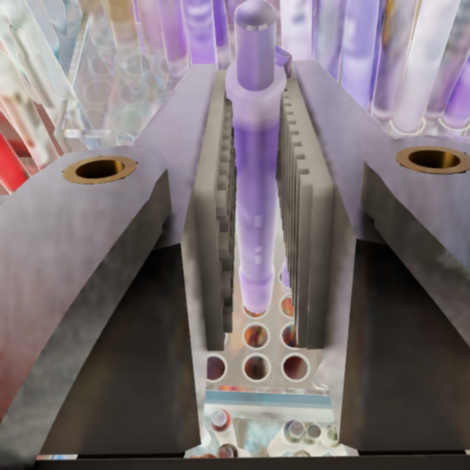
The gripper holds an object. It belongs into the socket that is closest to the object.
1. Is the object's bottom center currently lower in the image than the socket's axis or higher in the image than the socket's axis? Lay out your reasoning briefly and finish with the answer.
Bottom at [257, 311], socket at [256, 335]
Gap along the axis ≈ 54.0 mm
Pushed straight in, it lands at [257, 344]
Its miss has a component of 8.3 px down in the image
Scale that way ≈ 2.06 px/mm
Offset = 8.3 / 2.06 = 4.0 mm
Answer: Lower
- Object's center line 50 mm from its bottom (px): [256, 264]
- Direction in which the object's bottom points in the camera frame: [0.04, 0.42, 0.91]
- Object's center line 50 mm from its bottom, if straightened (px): [256, 264]
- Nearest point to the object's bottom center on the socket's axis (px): [255, 301]
